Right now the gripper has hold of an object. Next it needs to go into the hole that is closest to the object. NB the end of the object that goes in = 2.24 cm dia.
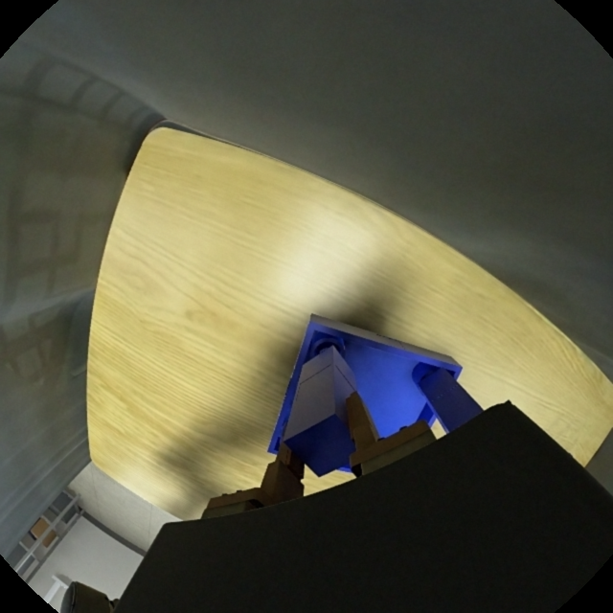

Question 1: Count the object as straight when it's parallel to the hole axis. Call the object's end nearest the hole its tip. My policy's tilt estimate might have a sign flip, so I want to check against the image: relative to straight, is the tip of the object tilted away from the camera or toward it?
The tip is tilted away from the camera.
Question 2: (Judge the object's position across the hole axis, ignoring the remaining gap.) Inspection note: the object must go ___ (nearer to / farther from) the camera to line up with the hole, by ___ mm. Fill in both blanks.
Nearer to, 1.8 mm
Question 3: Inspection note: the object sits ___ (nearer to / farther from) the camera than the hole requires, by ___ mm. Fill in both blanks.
Farther from, 1.8 mm
